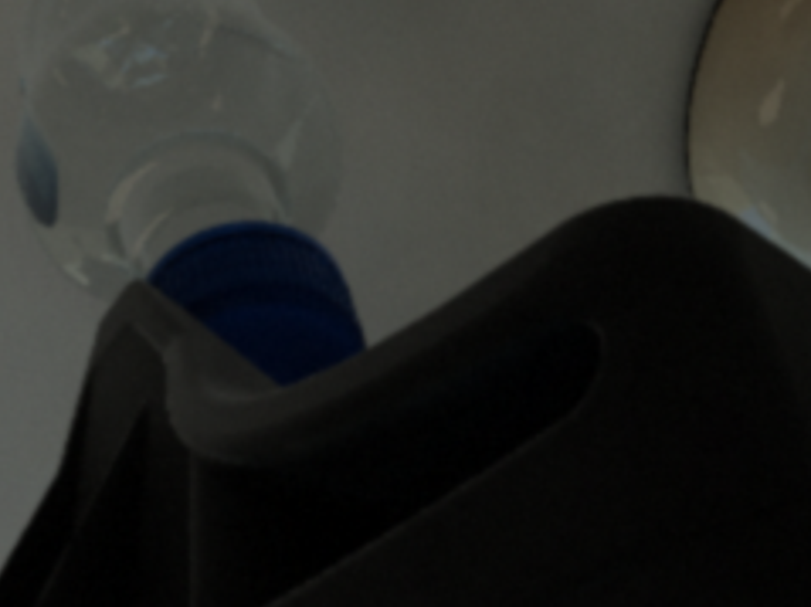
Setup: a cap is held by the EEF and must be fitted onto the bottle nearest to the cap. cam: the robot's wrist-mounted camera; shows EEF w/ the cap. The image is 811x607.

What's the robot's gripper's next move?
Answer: Tilt the cap's tail end 4 deg to the right and 4 deg toward the viewer, pivoting on its leading end. Shift the cap 0.0017 m to the left and 0.0031 m toward the viewer. Then slide it straight on.
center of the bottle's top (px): (215, 267)
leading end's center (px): (242, 310)
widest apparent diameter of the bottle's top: 171 px
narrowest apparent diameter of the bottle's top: 144 px
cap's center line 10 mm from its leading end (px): (251, 353)
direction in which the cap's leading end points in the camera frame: [-0.11, -0.64, 0.76]
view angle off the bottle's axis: 31 deg
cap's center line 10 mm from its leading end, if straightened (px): (255, 347)
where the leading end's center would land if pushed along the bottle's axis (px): (231, 279)
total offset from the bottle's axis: 0.0035 m
